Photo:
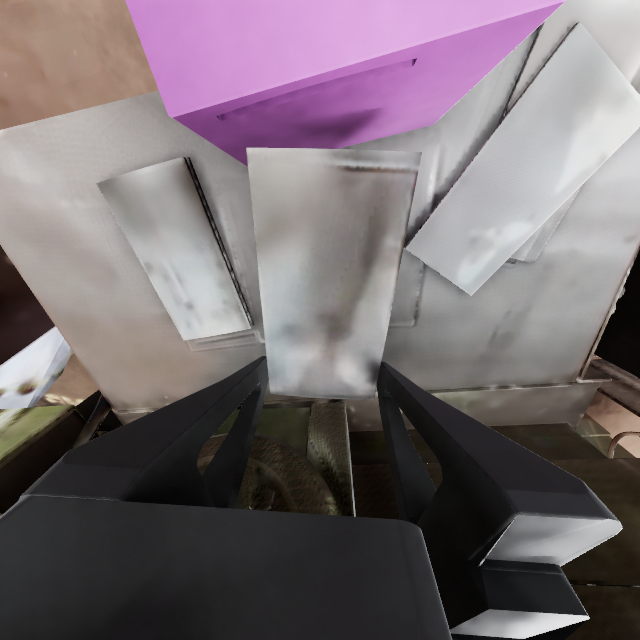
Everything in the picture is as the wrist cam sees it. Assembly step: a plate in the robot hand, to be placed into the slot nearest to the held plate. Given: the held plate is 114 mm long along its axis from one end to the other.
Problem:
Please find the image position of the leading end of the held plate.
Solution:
(333, 150)

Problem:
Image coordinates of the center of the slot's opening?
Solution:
(311, 90)

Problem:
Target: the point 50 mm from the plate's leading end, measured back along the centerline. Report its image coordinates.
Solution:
(326, 289)

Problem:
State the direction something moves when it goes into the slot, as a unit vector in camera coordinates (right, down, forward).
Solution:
[-0.19, -0.89, -0.41]

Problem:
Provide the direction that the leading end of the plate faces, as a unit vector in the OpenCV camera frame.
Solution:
[0.03, -0.90, -0.44]

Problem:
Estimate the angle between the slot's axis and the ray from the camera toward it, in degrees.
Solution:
67°

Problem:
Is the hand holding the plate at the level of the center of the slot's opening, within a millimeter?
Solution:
no

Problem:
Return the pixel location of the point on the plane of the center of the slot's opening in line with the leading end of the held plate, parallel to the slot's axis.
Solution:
(325, 93)

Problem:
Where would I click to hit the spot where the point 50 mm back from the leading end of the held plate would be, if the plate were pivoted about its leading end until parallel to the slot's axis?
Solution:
(351, 288)

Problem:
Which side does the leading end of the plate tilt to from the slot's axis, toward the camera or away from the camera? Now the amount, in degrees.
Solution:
0°

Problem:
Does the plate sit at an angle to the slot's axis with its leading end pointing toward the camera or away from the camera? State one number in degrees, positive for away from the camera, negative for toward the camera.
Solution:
0

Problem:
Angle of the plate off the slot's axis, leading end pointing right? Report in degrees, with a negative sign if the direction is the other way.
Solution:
13

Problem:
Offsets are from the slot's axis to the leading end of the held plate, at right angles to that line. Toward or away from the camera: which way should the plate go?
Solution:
Toward the camera
